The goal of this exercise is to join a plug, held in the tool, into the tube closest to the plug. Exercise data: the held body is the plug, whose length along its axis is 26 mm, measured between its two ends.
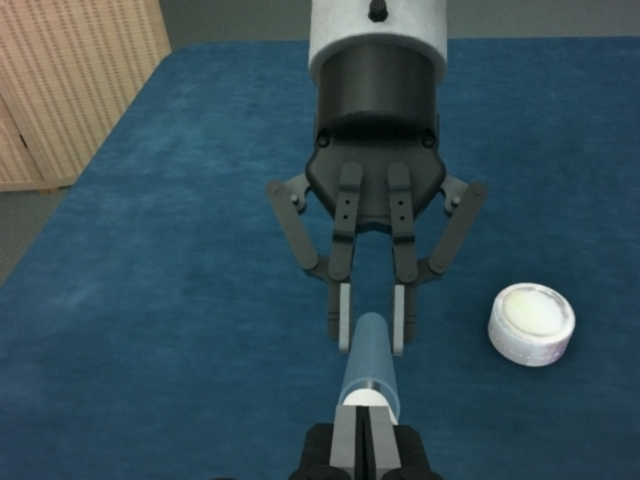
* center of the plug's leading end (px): (365, 411)
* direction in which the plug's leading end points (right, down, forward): [0.08, -0.07, 0.99]
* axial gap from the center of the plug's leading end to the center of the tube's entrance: 14 mm
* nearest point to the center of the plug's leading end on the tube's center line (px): (368, 421)
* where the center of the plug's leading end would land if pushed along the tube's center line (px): (366, 399)
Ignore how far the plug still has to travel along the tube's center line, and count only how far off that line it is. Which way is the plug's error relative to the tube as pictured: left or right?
Left
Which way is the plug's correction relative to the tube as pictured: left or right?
Right
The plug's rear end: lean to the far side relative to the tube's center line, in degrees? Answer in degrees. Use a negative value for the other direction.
+5.0
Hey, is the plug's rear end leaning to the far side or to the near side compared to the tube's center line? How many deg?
5.0° to the far side
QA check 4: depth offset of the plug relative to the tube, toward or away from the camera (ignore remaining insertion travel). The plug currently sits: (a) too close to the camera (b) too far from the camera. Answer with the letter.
a
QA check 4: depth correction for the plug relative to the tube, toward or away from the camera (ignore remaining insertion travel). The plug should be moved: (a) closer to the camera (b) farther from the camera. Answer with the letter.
b
